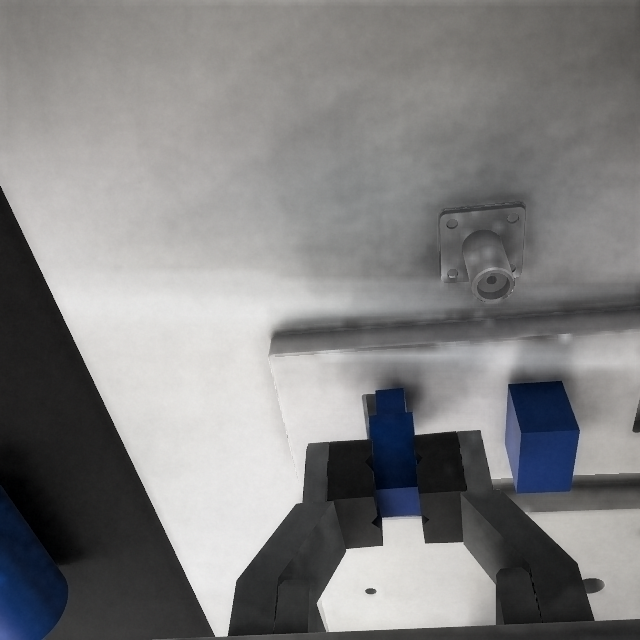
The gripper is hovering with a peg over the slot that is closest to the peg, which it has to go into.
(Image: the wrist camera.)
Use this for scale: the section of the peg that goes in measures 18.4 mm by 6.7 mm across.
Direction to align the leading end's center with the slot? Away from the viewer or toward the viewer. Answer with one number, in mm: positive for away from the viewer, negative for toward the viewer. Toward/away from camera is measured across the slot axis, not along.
5
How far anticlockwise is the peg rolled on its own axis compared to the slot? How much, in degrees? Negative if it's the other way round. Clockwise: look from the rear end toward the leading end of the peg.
1.9
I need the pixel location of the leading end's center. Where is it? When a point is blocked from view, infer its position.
(393, 416)
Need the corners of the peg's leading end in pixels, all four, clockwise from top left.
(375, 390), (403, 387), (410, 440), (383, 442)
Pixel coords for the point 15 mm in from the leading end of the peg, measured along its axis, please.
(396, 464)
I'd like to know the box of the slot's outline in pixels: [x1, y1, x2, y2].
[361, 392, 397, 448]
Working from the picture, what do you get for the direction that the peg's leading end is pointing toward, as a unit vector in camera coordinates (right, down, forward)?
[0.04, -0.61, 0.79]
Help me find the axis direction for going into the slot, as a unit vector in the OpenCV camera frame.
[0.05, -0.61, 0.79]
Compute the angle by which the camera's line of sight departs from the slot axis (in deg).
46.6
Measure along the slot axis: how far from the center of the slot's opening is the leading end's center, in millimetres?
3 mm
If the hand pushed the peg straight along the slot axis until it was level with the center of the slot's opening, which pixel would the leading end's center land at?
(392, 408)
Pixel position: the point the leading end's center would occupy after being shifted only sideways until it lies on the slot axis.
(380, 429)
